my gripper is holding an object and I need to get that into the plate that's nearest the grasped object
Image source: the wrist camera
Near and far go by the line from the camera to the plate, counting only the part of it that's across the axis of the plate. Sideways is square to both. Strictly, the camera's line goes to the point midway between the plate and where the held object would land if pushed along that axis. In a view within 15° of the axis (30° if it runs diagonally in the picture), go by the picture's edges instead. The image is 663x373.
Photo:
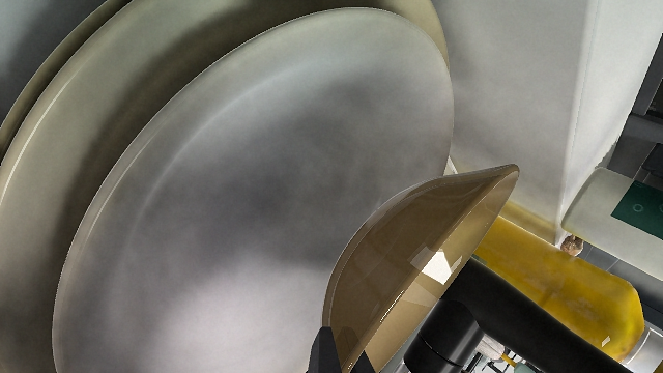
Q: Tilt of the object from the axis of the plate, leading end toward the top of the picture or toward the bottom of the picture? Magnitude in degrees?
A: 1.7° up

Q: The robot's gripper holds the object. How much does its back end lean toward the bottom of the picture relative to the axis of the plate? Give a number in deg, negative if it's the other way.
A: 1.7

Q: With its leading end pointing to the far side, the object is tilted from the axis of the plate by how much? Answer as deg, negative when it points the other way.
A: -8.1

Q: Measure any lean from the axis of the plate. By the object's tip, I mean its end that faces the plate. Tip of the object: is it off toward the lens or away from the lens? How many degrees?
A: Toward the lens, 8.1°

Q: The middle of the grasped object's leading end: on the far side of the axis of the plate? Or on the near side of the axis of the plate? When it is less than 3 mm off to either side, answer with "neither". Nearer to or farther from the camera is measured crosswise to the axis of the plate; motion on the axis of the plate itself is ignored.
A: far side

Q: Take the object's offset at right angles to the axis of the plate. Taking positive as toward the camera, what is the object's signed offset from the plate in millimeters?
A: -14.3 mm

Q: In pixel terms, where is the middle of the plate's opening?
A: (321, 250)

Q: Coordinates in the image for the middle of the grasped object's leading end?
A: (369, 243)

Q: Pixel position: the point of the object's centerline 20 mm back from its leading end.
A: (406, 272)

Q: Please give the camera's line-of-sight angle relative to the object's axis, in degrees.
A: 73.9

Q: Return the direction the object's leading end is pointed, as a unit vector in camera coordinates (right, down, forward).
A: [-0.72, -0.54, 0.43]

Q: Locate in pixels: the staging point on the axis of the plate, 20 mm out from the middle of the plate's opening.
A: (355, 279)

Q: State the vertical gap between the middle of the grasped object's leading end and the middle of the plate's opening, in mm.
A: 9.2

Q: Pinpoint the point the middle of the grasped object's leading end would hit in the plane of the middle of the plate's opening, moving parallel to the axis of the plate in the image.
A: (354, 232)
